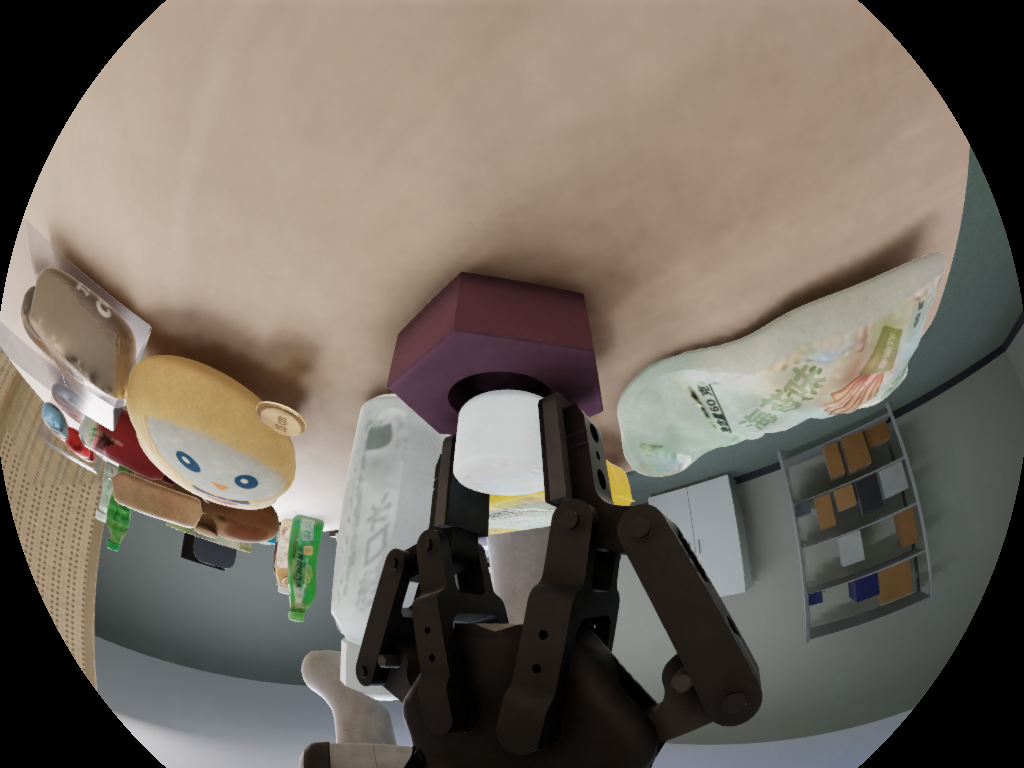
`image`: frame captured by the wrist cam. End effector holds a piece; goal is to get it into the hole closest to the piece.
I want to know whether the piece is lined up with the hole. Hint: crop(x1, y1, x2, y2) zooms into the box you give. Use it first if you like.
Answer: crop(420, 290, 630, 500)
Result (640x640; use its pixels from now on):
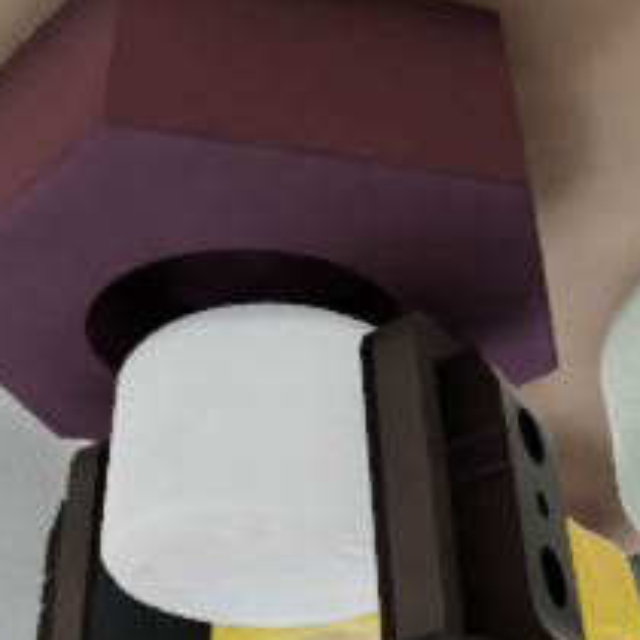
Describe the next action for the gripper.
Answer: Tilt the piece's tail end 5 degrees farther from the camera, pivoting on its leading end. Shift the piece 3 mm left and 6 mm closer to the camera. Then push it straight in.
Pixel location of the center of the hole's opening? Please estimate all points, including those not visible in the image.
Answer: [245, 338]
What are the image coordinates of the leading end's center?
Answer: [270, 388]
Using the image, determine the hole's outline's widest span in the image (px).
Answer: 320 px
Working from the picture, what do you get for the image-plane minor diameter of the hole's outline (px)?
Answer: 159 px
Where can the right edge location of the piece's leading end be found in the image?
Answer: [422, 390]
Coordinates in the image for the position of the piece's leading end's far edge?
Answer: [268, 459]
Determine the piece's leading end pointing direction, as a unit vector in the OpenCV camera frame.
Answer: [0.01, -0.80, 0.60]
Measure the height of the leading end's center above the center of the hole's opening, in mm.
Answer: 4 mm
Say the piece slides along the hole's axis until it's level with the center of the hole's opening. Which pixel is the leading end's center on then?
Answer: [270, 362]
